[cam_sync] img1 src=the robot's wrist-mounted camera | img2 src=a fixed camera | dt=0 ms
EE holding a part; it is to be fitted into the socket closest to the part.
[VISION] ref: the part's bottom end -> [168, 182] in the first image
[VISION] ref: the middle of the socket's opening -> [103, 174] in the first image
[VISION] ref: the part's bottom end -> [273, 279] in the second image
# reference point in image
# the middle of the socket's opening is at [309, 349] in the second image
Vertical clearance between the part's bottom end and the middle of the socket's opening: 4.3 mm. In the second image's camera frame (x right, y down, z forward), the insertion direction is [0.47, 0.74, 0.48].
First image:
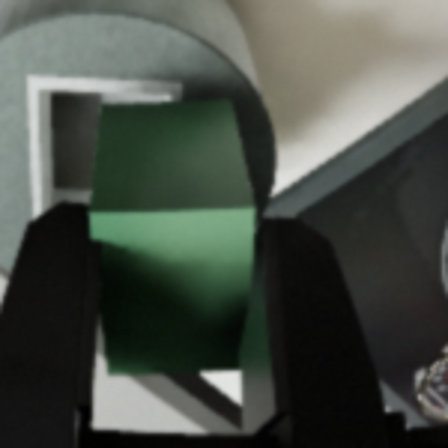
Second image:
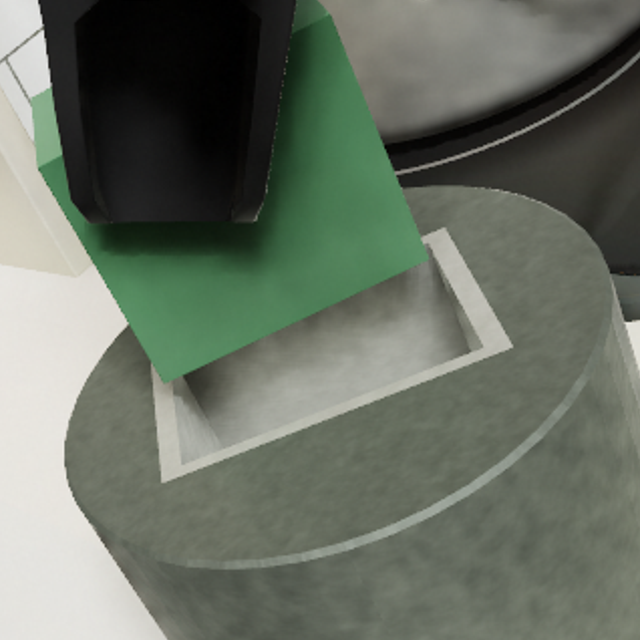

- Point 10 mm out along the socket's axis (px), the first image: [101, 201]
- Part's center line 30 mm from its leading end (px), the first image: [173, 276]
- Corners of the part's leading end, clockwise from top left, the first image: [100, 103], [231, 99], [228, 250], [112, 254]
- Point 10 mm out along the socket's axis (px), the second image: [281, 292]
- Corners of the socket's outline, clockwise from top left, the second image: [168, 351], [428, 242], [484, 347], [181, 465]
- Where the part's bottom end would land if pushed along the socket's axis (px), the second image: [284, 301]
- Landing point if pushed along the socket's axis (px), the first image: [167, 171]
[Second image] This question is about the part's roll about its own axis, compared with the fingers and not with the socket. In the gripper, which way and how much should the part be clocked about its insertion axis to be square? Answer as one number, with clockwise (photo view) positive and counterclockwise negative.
7°
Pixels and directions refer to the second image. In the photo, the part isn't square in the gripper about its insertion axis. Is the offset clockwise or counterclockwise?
Counterclockwise
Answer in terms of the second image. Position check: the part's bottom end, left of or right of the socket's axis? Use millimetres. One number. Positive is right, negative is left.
-0.2
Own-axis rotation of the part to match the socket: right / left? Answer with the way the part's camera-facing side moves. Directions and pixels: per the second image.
Left
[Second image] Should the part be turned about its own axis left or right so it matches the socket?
Left
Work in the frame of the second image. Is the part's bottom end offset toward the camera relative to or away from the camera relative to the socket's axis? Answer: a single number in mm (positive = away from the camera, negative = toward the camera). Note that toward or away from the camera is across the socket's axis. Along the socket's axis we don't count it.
+13.9
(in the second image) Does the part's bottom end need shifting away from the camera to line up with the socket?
No
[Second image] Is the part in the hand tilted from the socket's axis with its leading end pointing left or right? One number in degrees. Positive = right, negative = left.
0
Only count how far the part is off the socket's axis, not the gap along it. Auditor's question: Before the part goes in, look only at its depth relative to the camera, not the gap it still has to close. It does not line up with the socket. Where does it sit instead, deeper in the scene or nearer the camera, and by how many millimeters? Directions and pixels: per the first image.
Nearer the camera, 1.1 mm
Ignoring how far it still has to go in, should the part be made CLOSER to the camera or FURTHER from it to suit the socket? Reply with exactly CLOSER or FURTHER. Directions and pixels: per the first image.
FURTHER
